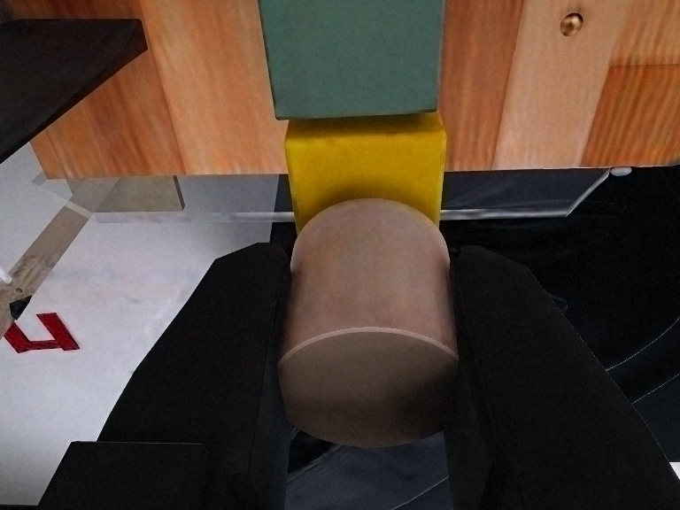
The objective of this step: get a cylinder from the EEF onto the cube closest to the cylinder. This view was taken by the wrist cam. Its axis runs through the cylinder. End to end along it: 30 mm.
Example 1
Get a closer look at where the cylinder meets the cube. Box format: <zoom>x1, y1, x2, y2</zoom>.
<zoom>160, 60, 530, 430</zoom>
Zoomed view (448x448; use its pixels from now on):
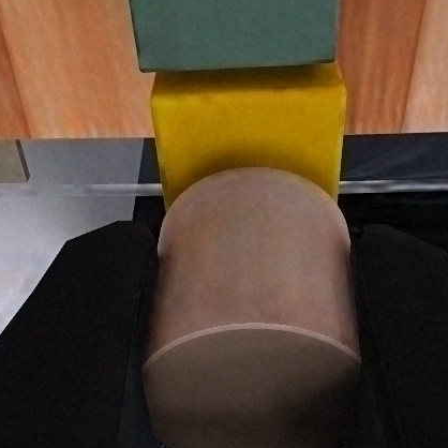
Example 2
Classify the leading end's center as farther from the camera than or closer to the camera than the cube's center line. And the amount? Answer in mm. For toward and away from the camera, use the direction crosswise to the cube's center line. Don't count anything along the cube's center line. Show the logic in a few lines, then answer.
Leading end at (253, 242), cube at (249, 173)
Gap along the axis ≈ 9.5 mm
Pushed straight on, it lands at (252, 206)
Its miss has a component of 32.5 px farther from the camera
Scale that way ≈ 4.94 px/mm
Offset = 32.5 / 4.94 = 6.6 mm
Answer: 6.6 mm farther
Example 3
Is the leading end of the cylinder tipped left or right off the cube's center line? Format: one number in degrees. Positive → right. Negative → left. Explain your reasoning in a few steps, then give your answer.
Leading end at (253, 242)
30 mm back along its center line: (254, 407)
If it were straight, that would be at (259, 407)
The difference has a component of 5.5 px left
At about 8.5 px/mm, that's 5.5 / 8.5 = 0.6 mm
Its rear end leans asin(0.6 / 30) = 1° that way, so its leading end points right
Answer: 1
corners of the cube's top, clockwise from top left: (146, 96), (349, 87), (336, 238), (168, 243)
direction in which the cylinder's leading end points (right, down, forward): [0.04, -0.64, 0.77]
